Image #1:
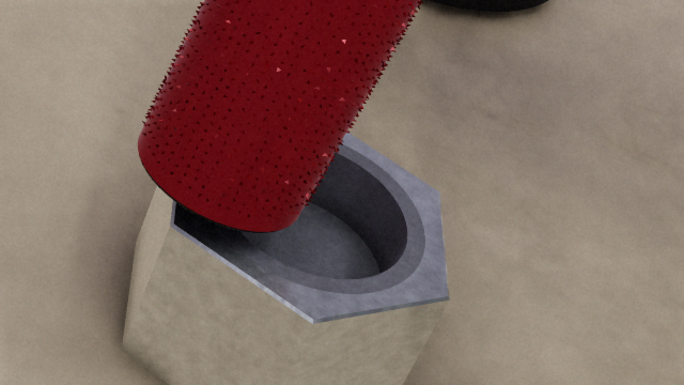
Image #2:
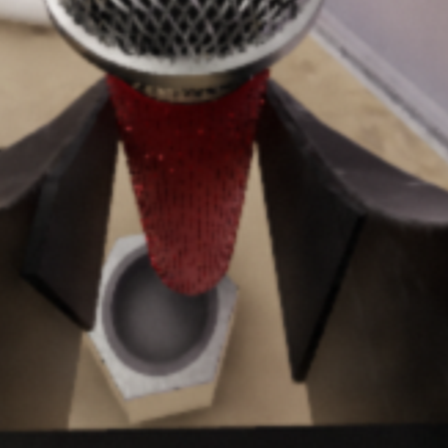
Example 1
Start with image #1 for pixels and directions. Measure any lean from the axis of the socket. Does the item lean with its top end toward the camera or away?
away

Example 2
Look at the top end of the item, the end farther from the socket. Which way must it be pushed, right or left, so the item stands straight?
Left

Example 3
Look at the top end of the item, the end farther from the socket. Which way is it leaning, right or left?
Right

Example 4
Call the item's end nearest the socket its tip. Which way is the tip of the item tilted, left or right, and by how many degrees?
Left, 4 degrees

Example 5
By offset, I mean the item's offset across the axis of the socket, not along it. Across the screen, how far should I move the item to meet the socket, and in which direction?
21.4 mm to the right

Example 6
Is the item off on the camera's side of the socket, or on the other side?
the camera's side
